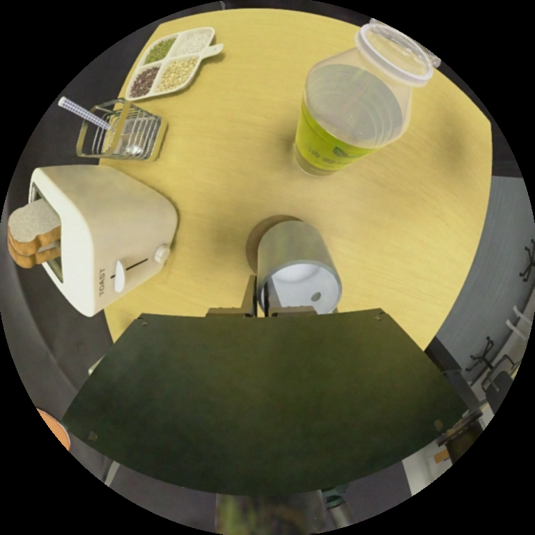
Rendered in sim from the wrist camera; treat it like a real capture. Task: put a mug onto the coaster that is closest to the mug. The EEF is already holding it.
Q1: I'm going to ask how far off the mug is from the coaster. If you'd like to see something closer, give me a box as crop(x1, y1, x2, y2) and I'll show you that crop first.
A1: crop(170, 180, 350, 360)
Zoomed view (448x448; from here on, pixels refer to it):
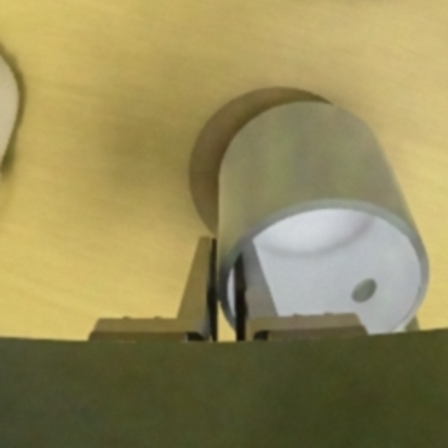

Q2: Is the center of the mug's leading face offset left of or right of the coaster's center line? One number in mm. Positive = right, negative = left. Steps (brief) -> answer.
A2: Leading end at (305, 182), coaster at (279, 179)
Gap along the axis ≈ 11.6 mm
Pushed straight on, it lands at (304, 176)
Its miss has a component of 24.9 px right
Scale that way ≈ 1.83 px/mm
Offset = 24.9 / 1.83 = 13.6 mm
=> 13.6

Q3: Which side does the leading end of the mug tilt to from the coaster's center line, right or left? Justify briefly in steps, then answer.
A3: Leading end at (305, 182)
50 mm back along its center line: (315, 234)
If it were straight, that would be at (309, 214)
The difference has a component of 5.8 px right
At about 2.36 px/mm, that's 5.8 / 2.36 = 2.5 mm
Its back end leans asin(2.5 / 50) = 3° that way, so its leading end points left
=> Left

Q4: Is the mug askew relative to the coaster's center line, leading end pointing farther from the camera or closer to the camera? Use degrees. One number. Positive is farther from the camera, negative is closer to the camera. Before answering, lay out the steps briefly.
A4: If it were straight, the mug would be seen about 16° from end-on
It's seen about 27° from end-on
Its back end leans 27 - 16 = 11° farther from the camera, so its leading end points closer to the camera
=> -11

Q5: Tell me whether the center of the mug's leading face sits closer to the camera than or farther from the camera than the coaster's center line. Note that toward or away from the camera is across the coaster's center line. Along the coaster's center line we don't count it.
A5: Closer

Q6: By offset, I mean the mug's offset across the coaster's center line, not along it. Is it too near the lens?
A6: Yes

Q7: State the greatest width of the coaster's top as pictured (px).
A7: 183 px

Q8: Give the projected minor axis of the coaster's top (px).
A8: 175 px

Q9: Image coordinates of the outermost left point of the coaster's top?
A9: (188, 183)

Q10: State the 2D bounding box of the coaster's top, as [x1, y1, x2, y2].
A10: [188, 87, 371, 263]

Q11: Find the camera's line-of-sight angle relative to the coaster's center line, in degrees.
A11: 15°

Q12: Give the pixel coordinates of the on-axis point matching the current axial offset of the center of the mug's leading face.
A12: (279, 185)
